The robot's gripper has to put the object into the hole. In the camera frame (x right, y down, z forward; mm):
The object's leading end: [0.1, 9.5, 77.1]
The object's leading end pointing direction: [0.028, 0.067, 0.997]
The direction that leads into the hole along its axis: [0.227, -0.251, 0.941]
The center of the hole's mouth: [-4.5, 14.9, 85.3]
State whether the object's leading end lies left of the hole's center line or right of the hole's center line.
Right
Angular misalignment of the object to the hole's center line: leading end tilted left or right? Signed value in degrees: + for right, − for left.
-11
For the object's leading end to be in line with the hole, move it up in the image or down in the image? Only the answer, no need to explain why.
Down
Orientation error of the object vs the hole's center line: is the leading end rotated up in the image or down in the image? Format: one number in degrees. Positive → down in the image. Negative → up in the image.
+19
